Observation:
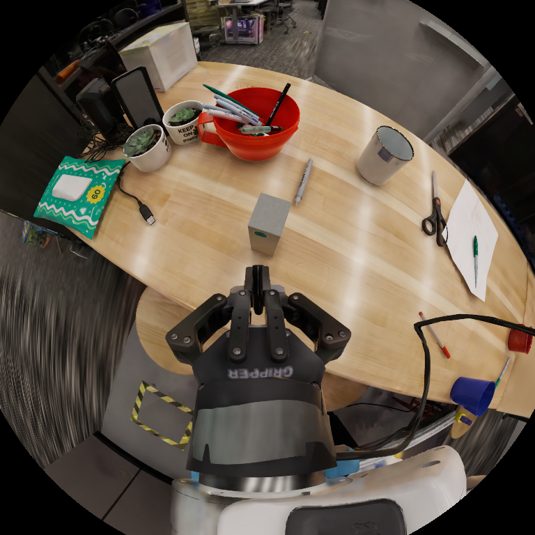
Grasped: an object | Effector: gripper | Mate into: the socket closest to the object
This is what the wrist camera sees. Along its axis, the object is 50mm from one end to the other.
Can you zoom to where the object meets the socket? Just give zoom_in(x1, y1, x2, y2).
zoom_in(200, 230, 300, 330)
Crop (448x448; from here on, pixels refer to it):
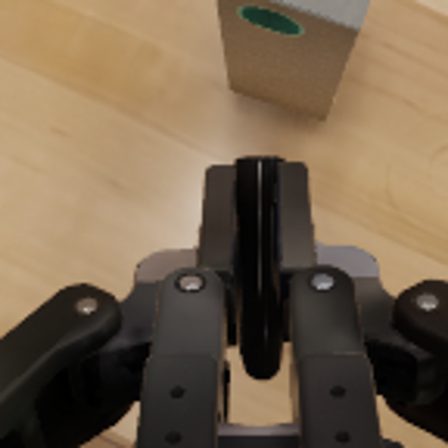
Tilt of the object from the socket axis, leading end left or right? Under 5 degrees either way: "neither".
Left
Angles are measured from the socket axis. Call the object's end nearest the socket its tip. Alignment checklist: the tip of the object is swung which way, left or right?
left
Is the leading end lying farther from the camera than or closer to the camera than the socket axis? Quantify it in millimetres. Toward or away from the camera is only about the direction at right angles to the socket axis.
Hard to tell from this view: somewhere between 8 mm closer and 4 mm farther. I'd look again from closer, or from another side.
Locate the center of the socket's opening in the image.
[269, 20]
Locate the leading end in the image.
[258, 158]
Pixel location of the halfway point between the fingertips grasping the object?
[258, 200]
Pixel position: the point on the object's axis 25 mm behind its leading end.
[260, 268]
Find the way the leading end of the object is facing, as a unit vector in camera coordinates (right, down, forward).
[-0.02, -0.99, 0.10]
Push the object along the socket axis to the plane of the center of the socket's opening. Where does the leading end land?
[303, 33]
